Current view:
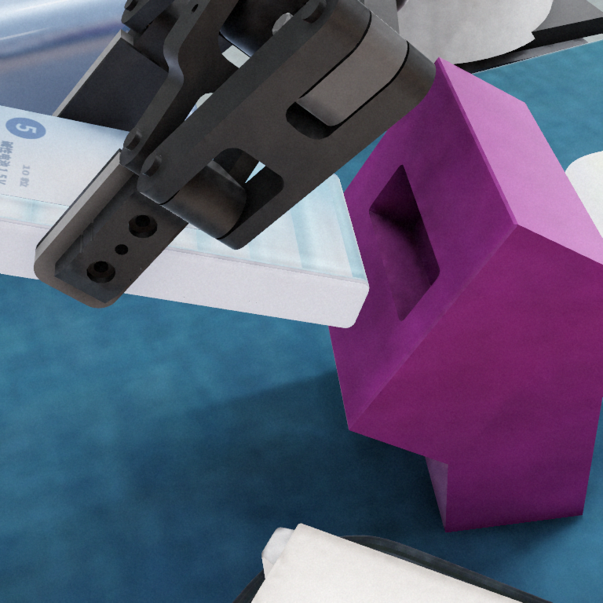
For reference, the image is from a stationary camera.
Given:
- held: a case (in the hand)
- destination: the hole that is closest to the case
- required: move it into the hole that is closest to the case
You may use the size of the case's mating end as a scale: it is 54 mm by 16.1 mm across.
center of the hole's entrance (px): [401, 238]
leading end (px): [346, 248]
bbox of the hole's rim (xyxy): [367, 162, 441, 324]
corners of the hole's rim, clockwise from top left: [402, 162], [441, 273], [400, 324], [367, 209]
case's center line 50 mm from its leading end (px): [173, 215]
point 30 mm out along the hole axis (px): [316, 200]
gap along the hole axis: 20 mm
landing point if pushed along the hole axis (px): [404, 273]

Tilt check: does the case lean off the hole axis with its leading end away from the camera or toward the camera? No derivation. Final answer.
toward

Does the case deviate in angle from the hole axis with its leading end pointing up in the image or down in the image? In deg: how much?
up, 12°

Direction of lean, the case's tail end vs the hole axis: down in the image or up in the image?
down

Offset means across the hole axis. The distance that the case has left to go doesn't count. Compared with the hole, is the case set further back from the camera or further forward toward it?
Further forward

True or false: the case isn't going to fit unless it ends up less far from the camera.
False
